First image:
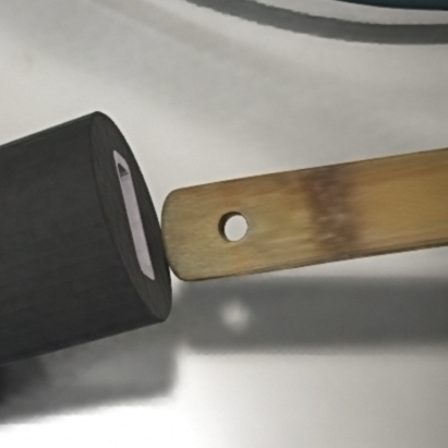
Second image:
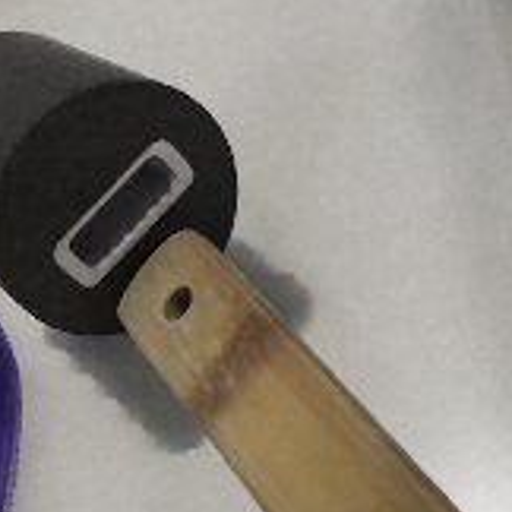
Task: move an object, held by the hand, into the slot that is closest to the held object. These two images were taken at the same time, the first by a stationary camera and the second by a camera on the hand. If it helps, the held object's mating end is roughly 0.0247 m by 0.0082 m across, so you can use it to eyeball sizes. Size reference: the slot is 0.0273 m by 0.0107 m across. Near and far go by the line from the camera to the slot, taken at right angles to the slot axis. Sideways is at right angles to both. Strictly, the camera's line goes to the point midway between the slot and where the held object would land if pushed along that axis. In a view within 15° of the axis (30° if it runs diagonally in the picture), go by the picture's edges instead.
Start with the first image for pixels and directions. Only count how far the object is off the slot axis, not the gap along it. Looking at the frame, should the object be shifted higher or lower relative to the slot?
Higher
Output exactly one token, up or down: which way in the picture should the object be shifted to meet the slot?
up
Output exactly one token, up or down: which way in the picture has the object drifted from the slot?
down
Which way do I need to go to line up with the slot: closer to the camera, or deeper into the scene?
Closer to the camera.
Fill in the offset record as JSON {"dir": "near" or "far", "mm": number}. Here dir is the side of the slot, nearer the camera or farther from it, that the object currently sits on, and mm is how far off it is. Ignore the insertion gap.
{"dir": "far", "mm": 10.6}
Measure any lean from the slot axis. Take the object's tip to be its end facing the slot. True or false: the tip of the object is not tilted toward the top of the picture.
False
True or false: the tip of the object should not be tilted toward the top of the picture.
True
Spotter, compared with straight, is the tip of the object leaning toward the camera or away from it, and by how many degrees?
Away from the camera, 3°
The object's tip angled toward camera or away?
away
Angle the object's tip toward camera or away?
toward
